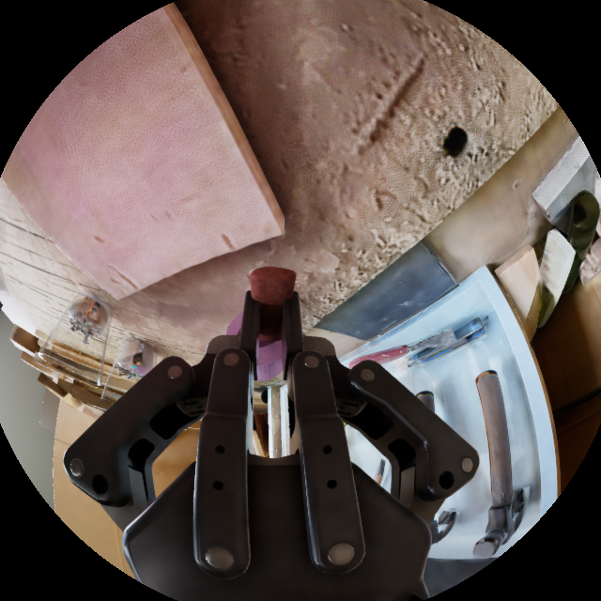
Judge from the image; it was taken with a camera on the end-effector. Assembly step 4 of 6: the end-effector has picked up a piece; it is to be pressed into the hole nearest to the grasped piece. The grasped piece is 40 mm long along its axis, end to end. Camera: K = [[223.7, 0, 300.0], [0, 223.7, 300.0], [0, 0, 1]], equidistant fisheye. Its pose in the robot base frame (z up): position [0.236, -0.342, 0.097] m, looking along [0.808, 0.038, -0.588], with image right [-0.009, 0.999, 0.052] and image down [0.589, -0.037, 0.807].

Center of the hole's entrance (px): (257,335)
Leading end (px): (270,334)
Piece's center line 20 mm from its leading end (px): (271,307)
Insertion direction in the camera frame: [-0.10, 0.59, 0.80]
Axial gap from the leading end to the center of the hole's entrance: 9.1 mm
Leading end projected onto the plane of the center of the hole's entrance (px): (270,341)
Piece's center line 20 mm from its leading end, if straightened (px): (270,314)
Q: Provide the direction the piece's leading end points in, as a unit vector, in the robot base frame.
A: [0.97, -0.12, 0.21]
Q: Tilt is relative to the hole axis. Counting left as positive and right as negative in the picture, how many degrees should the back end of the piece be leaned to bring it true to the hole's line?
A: 2.7°
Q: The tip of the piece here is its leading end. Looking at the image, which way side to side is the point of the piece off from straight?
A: Left
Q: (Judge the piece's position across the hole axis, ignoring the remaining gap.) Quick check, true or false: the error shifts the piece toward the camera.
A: True
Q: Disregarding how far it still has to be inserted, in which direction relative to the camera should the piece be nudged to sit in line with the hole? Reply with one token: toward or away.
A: away
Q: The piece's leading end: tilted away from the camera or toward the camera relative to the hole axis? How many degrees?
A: Toward, 12.2 degrees
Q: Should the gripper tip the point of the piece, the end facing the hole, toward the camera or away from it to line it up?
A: Away from it
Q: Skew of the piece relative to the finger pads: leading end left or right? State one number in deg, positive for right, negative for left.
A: 0.6
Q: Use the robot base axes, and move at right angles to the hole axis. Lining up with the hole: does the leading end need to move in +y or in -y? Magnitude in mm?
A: -y, 7.8 mm
